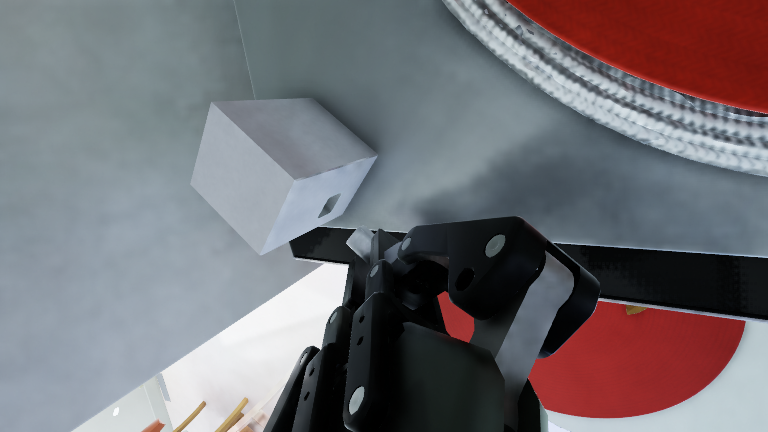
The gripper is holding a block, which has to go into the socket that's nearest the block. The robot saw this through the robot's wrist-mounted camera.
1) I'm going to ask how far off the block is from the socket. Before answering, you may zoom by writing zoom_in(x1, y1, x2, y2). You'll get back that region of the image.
zoom_in(300, 160, 400, 260)
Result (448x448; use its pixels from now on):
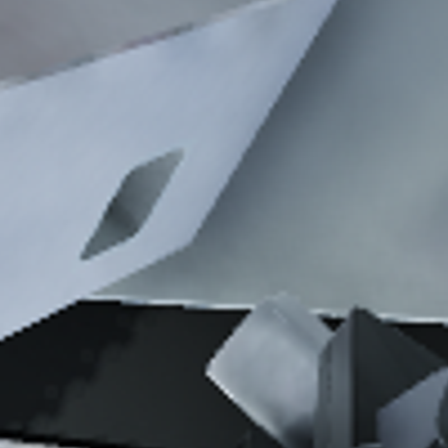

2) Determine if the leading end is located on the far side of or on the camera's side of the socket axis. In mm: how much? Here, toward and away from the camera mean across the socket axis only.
far side, 2.2 mm

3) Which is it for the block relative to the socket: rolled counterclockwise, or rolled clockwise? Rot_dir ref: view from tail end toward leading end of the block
clockwise

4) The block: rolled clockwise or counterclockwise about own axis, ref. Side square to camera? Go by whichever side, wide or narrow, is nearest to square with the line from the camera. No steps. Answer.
counterclockwise

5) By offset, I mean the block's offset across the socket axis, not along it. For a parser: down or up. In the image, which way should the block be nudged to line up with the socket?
up

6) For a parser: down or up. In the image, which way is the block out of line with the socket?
down

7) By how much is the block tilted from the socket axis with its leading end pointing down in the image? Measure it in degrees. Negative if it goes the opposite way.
0

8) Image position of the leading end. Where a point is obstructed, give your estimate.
(244, 328)

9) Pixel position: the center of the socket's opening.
(133, 204)

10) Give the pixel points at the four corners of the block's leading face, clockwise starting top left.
(261, 295), (288, 286), (228, 359), (198, 371)

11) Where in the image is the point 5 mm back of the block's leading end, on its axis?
(275, 358)

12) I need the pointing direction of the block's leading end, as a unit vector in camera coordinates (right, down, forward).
[-0.73, -0.67, 0.17]

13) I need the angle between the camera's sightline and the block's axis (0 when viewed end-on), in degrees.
79°

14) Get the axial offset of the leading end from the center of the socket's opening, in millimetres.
19.2 mm

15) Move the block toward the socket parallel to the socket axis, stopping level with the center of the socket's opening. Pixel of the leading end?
(127, 219)

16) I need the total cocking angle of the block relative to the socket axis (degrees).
2°
